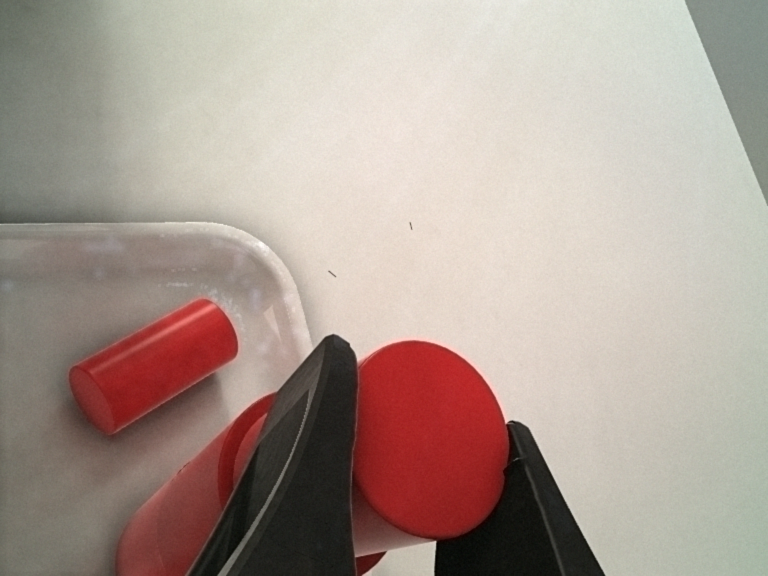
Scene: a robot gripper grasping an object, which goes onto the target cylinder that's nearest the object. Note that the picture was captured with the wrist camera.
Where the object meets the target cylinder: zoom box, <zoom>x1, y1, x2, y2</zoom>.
<zoom>80, 166, 490, 576</zoom>
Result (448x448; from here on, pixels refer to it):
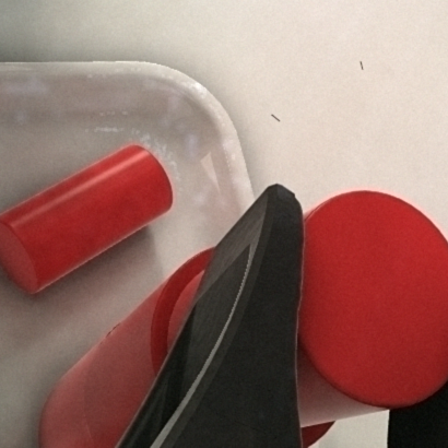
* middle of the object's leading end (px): (249, 344)
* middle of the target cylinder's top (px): (257, 345)
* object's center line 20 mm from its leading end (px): (296, 326)
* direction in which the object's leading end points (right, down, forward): [-0.50, 0.34, 0.79]
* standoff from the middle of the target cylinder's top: 2.5 mm
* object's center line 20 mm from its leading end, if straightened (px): (293, 316)
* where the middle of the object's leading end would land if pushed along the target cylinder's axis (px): (244, 348)

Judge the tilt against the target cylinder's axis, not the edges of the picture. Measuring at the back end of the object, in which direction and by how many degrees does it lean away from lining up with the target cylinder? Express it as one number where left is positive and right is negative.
-2°

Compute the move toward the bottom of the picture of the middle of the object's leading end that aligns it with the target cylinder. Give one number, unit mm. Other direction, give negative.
-1.0

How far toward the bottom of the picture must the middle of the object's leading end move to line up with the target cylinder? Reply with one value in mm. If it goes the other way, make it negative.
-1.0

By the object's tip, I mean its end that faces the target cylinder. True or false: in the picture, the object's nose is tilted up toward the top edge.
True

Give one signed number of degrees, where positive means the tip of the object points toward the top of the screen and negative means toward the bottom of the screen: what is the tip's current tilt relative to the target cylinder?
5

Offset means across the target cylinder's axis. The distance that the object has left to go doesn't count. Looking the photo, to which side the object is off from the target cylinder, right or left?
Left

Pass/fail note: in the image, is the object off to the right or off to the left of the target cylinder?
Off to the left
